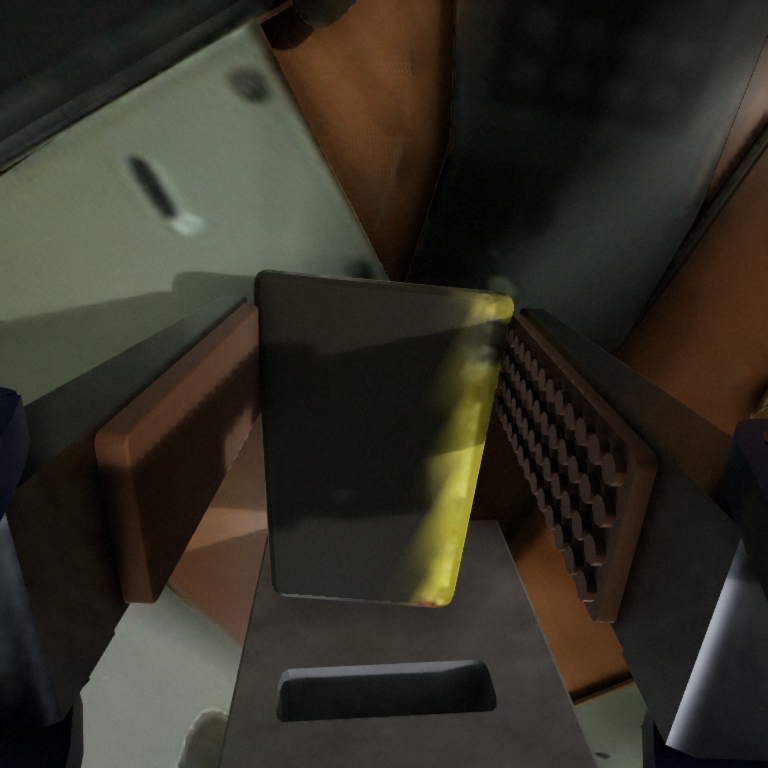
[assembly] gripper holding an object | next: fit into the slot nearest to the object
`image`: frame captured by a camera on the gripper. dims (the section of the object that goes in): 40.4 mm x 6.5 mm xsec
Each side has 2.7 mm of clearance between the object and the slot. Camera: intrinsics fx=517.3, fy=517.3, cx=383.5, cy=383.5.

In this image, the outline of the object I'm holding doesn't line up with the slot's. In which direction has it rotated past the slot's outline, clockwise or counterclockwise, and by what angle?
Clockwise, 4°.

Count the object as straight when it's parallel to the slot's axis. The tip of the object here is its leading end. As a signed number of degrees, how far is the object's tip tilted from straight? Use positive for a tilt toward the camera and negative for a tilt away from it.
+10°

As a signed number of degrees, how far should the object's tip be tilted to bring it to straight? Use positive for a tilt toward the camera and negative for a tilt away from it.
-10°

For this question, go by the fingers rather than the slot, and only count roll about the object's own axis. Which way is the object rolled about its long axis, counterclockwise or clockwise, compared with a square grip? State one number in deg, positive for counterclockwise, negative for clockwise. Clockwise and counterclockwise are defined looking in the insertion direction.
0

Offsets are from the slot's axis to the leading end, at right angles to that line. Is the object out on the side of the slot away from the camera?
Yes

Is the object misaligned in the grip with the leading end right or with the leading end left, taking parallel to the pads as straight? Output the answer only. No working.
left

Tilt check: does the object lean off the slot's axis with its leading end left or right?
left

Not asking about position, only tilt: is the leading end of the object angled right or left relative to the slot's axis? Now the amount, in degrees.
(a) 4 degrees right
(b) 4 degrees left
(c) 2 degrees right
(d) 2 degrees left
b
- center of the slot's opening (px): [386, 689]
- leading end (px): [362, 596]
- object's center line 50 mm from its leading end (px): [379, 366]
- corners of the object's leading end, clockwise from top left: [278, 581], [446, 592], [450, 612], [272, 600]
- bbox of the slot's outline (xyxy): [273, 659, 500, 723]
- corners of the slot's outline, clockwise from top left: [280, 669], [485, 659], [500, 710], [273, 723]
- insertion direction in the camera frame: [-0.01, 0.92, 0.39]
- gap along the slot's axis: 17.8 mm
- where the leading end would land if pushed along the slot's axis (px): [362, 656]
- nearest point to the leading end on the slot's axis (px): [387, 627]
